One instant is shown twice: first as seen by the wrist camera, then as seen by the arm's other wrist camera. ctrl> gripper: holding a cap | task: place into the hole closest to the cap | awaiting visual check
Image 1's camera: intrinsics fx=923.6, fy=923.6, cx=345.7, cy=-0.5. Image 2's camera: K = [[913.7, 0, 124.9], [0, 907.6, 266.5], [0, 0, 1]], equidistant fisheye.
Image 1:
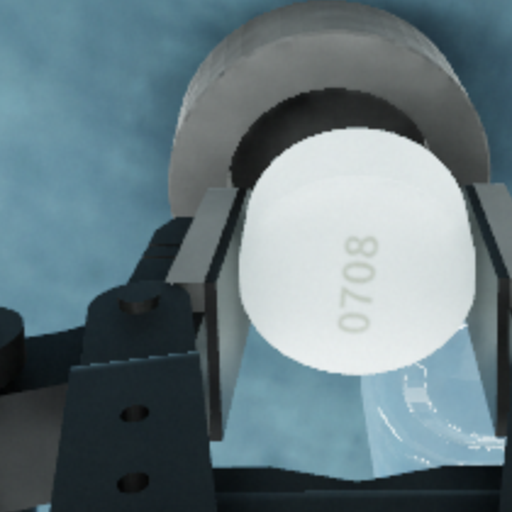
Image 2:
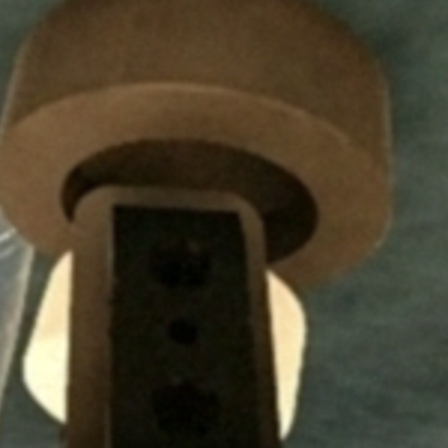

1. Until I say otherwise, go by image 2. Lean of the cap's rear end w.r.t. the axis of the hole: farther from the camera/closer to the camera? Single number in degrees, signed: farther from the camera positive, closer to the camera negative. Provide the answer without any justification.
-6
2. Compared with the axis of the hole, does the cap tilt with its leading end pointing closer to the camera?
no
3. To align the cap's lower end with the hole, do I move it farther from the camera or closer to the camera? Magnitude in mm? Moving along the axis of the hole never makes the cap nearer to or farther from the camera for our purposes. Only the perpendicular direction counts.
closer, 3 mm
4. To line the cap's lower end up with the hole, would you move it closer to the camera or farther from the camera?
closer
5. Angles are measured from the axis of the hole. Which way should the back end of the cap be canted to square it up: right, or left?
It should be canted right.
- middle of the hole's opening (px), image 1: (332, 185)
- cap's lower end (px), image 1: (356, 220)
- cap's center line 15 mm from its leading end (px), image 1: (357, 279)
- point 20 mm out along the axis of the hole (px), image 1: (341, 244)
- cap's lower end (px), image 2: (177, 304)
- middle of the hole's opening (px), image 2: (188, 214)
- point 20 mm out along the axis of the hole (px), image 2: (174, 342)
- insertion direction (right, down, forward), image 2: [0.12, -0.88, 0.45]
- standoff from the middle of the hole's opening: 13 mm
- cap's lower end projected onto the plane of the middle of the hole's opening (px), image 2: (186, 224)
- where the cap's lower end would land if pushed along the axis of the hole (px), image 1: (349, 184)
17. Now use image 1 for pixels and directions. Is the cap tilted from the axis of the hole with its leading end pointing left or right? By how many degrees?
right, 6°
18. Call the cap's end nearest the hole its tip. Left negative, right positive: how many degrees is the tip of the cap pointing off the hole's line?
6°
